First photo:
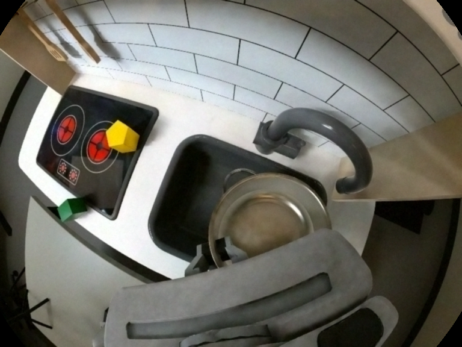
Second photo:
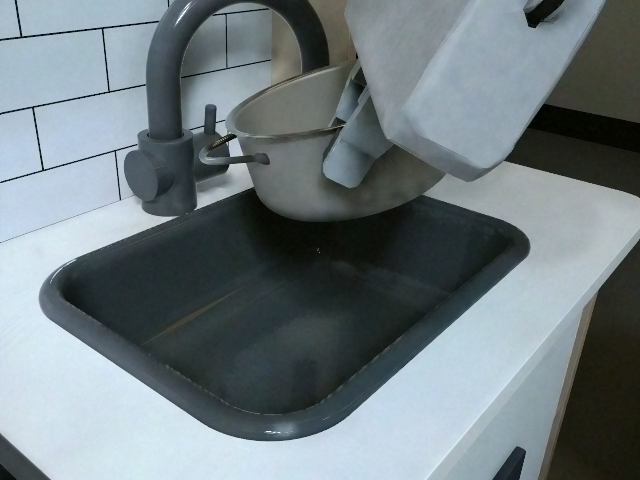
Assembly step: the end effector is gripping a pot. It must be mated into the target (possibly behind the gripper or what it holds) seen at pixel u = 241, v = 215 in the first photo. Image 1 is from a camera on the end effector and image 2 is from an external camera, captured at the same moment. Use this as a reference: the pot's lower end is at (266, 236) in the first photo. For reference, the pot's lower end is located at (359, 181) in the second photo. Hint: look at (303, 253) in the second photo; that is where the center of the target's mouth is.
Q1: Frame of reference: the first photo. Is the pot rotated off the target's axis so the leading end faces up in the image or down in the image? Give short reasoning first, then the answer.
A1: Leading end at (266, 236)
50 mm back along its center line: (273, 233)
If it were straight, that would be at (277, 246)
The difference has a component of 13.8 px up in the image
At about 1.02 px/mm, that's 13.8 / 1.02 = 13.5 mm
Its rear end leans asin(13.5 / 50) = 16° that way, so its leading end points down in the image
So: Down

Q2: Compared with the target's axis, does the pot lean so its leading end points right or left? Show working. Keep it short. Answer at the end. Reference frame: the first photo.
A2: Leading end at (266, 236)
50 mm back along its center line: (273, 233)
If it were straight, that would be at (277, 246)
The difference has a component of 4.5 px left
At about 1.02 px/mm, that's 4.5 / 1.02 = 4.4 mm
Its rear end leans asin(4.4 / 50) = 5° that way, so its leading end points right
So: Right

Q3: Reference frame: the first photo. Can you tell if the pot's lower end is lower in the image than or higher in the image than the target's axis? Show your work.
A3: Leading end at (266, 236), target at (241, 215)
Gap along the axis ≈ 36.3 mm
Pushed straight in, it lands at (260, 231)
Its miss has a component of 16.1 px down in the image
Scale that way ≈ 0.71 px/mm
Offset = 16.1 / 0.71 = 22.7 mm
So: Lower
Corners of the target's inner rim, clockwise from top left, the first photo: (189, 131), (328, 188), (289, 288), (147, 237)
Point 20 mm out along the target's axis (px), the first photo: (242, 217)
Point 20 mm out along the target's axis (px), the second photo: (304, 220)
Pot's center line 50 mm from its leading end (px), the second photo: (338, 94)
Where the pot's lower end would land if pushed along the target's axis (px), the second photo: (355, 239)

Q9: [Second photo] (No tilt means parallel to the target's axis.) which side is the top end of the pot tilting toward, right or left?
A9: left

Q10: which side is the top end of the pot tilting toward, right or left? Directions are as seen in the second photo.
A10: left
